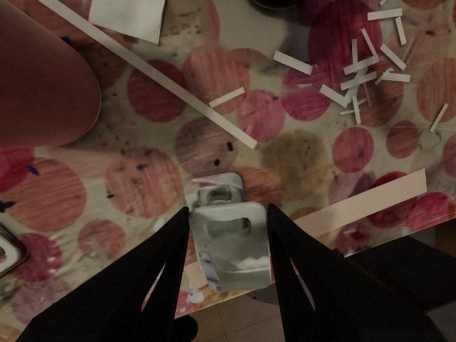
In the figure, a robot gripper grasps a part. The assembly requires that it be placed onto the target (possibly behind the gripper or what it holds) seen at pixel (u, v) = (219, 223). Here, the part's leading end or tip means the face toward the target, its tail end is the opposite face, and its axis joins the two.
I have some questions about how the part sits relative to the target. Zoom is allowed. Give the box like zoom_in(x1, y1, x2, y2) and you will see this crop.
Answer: zoom_in(60, 72, 330, 342)
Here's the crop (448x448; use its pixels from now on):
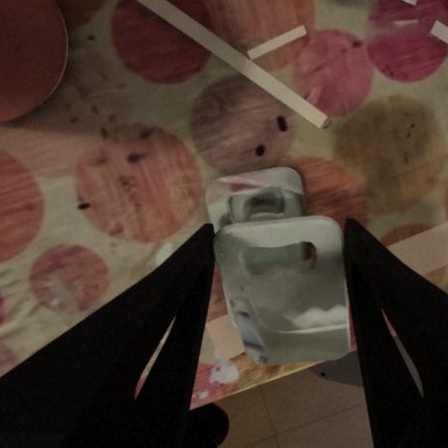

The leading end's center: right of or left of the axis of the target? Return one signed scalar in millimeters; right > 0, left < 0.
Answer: +5

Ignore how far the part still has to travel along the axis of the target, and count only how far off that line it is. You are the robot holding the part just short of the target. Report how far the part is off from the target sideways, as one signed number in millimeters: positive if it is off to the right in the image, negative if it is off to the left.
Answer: +5 mm

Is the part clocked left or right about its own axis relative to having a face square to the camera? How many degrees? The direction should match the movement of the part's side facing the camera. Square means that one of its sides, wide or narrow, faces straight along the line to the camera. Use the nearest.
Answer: left, 7°

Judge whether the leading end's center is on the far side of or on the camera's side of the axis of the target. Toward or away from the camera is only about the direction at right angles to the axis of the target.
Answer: far side

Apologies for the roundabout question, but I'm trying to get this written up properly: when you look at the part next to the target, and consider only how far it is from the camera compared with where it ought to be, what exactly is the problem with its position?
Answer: It's too far from the camera

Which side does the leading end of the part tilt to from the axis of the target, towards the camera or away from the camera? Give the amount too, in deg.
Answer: towards, 16°

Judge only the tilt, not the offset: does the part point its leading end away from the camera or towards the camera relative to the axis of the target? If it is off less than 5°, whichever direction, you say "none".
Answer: towards

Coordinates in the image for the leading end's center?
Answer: (288, 296)

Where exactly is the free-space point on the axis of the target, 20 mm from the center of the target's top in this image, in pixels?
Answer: (269, 271)

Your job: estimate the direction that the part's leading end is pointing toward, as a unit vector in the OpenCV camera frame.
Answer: [0.02, -0.47, 0.88]

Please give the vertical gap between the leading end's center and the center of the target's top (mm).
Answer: 31 mm

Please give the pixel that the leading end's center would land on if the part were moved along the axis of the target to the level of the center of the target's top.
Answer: (277, 261)

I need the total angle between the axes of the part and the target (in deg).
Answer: 20°
